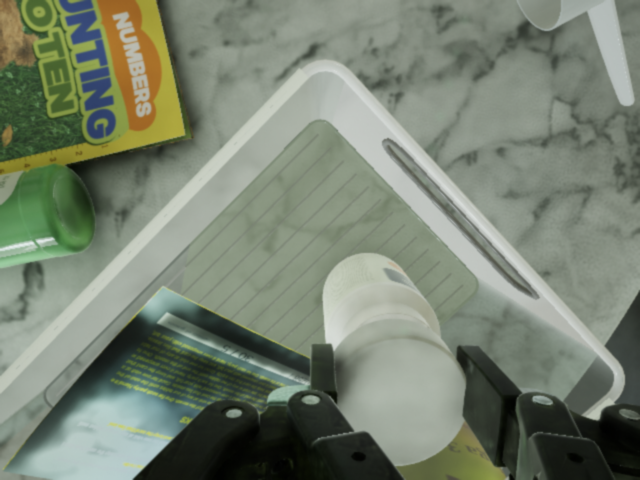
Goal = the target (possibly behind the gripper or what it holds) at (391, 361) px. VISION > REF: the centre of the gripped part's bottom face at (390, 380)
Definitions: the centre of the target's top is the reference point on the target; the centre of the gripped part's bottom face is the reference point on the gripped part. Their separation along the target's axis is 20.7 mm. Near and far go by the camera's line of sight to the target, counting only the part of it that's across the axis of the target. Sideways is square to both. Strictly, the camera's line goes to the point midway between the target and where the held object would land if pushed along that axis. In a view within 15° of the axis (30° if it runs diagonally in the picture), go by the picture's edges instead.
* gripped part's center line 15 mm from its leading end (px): (398, 402)
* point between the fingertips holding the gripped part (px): (391, 368)
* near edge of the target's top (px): (374, 315)
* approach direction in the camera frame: [-0.02, -0.18, 0.98]
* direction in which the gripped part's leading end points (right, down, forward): [-0.03, -0.19, 0.98]
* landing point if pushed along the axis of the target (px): (381, 356)
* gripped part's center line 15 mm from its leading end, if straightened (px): (397, 402)
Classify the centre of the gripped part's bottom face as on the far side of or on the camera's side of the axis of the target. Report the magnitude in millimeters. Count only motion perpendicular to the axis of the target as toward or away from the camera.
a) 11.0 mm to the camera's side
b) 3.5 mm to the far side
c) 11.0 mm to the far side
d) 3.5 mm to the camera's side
d
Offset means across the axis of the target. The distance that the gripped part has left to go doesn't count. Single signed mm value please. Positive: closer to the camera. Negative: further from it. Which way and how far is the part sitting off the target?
3.5
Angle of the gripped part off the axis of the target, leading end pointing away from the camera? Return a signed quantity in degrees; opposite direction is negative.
-1
